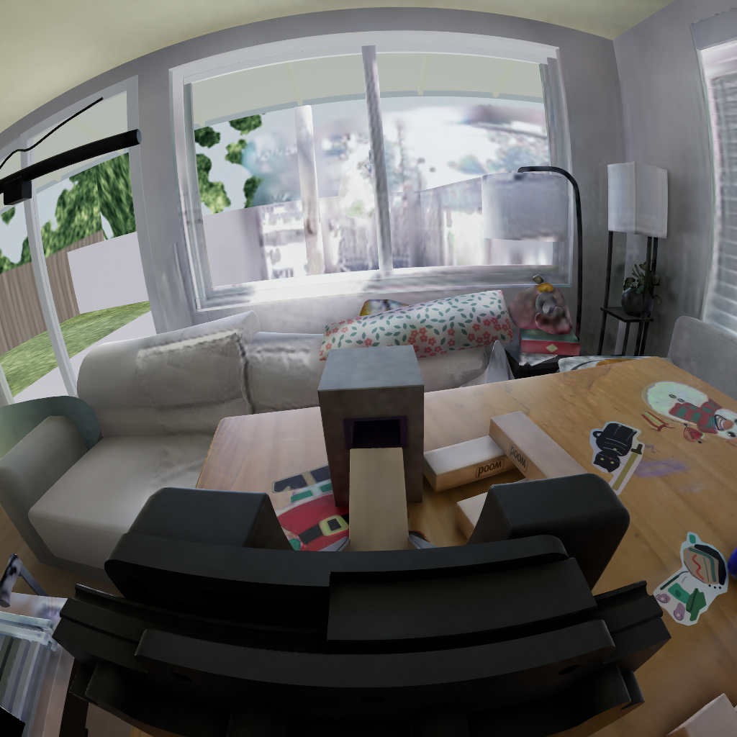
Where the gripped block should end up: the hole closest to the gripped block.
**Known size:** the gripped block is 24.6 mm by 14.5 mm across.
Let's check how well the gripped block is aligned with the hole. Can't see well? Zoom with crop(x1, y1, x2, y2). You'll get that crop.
crop(240, 350, 470, 580)
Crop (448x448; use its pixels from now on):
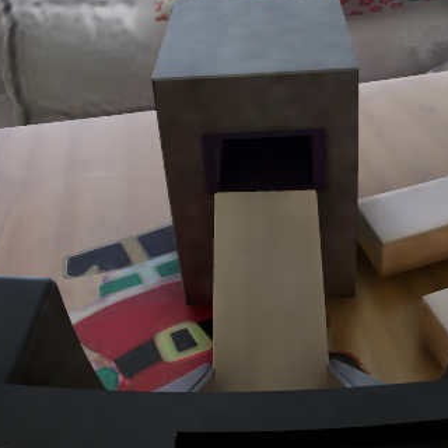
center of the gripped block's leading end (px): x=265, y=204
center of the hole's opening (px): x=264, y=163
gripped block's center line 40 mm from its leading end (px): x=270, y=357
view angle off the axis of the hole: 33 degrees
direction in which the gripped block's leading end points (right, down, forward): [-0.02, -0.73, 0.68]
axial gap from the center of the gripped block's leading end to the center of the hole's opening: 16 mm
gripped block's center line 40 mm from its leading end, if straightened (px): x=266, y=318
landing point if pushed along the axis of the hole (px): x=265, y=170
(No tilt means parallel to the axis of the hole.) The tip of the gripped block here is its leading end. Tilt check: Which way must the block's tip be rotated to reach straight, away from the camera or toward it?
The tip must be rotated 24° away from the camera.
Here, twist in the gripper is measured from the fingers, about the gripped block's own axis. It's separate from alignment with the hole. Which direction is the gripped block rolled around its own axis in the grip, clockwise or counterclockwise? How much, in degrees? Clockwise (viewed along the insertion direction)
clockwise, 1 degree
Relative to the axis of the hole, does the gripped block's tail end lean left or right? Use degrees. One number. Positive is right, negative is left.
1
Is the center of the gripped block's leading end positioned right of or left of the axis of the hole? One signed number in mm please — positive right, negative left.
0
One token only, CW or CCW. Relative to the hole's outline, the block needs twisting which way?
CCW
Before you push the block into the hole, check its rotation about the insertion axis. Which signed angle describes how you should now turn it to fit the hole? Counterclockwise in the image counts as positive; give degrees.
+2°
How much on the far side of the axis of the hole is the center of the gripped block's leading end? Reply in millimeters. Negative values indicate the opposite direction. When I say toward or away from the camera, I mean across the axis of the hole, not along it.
2
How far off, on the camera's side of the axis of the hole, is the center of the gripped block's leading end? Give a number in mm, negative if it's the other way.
-2
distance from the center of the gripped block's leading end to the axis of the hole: 2 mm
